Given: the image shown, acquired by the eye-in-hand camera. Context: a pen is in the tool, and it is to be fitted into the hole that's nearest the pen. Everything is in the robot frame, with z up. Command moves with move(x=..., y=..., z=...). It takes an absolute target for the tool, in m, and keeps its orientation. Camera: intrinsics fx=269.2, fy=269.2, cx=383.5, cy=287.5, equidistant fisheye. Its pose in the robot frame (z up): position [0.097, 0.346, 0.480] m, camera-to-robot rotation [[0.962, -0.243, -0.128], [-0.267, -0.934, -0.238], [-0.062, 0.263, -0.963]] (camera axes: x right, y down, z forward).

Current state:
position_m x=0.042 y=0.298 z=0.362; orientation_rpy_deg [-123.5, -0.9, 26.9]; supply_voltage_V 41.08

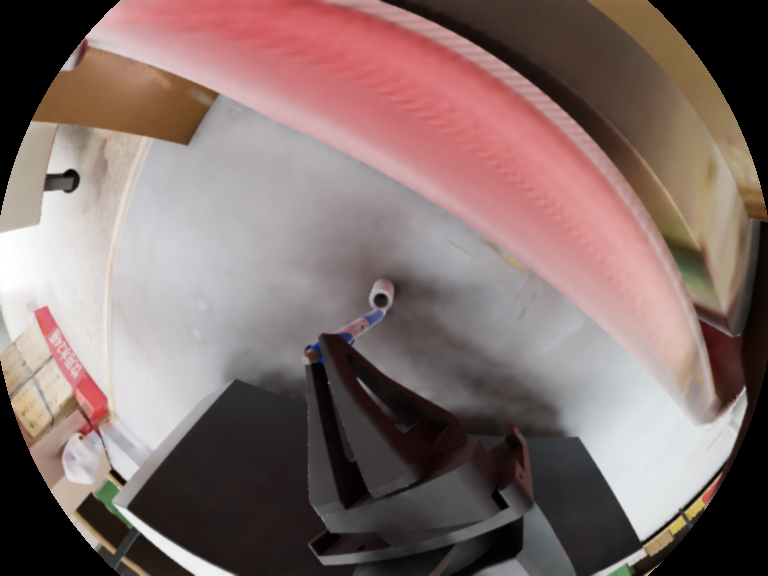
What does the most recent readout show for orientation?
[-123.5, -0.9, 26.9]

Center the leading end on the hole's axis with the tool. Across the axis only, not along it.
move(x=0.041, y=0.308, z=0.362)

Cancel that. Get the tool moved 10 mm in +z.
move(x=0.042, y=0.298, z=0.372)
